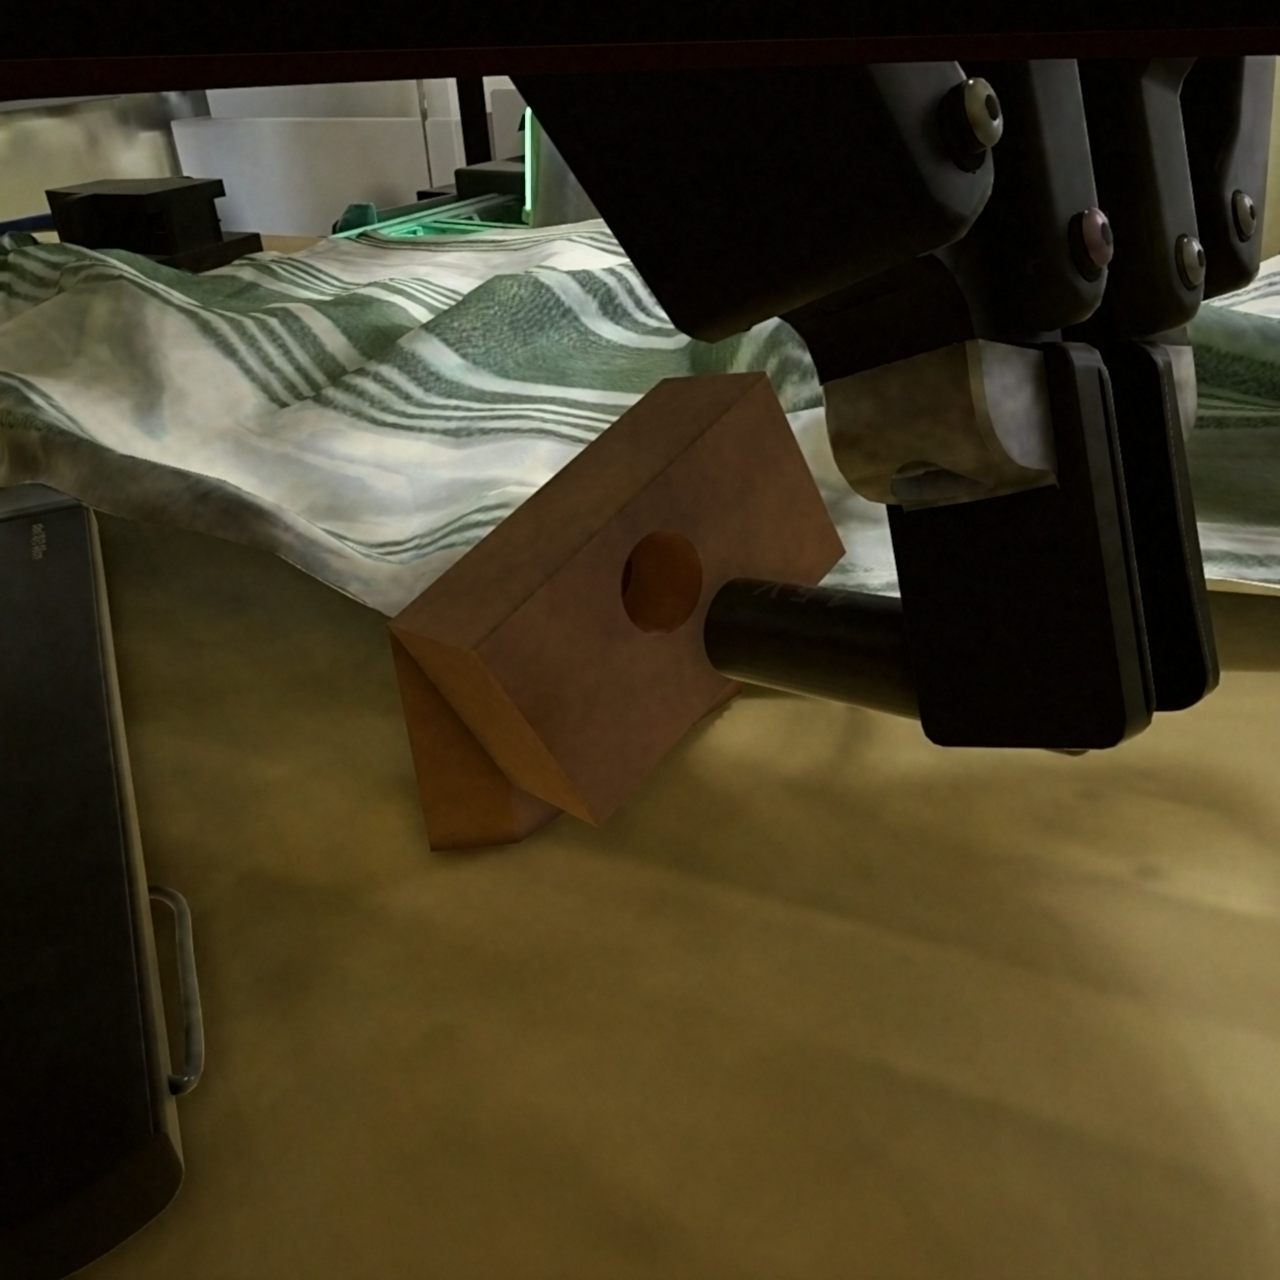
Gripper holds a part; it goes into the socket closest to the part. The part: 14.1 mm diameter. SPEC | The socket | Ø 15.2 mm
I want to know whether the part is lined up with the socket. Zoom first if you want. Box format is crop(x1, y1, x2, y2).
crop(560, 400, 950, 790)
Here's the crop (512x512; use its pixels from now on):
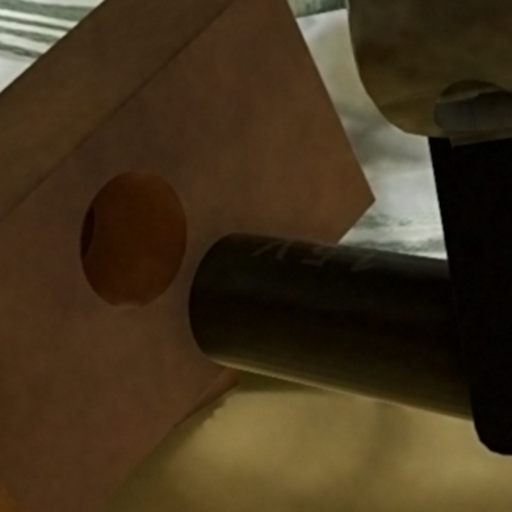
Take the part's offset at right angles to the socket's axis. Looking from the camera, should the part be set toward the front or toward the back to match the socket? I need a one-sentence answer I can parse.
It should be set toward the front.
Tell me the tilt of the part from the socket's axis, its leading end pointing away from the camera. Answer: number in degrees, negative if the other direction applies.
-5.6
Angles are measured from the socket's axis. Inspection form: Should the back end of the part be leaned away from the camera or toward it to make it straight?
The back end should be leaned 5.6° toward the camera.
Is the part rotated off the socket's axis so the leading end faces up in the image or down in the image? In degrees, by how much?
down, 1.2°
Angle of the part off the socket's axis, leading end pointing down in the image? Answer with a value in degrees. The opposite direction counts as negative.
1.2
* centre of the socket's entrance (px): (135, 240)
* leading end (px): (220, 295)
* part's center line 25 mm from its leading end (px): (424, 332)
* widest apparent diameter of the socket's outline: 139 px
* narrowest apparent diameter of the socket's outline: 105 px
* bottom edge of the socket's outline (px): (121, 308)
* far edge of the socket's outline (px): (185, 250)
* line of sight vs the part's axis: 50.0°
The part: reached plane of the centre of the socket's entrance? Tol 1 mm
no
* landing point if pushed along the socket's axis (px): (159, 282)
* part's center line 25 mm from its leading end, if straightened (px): (407, 335)
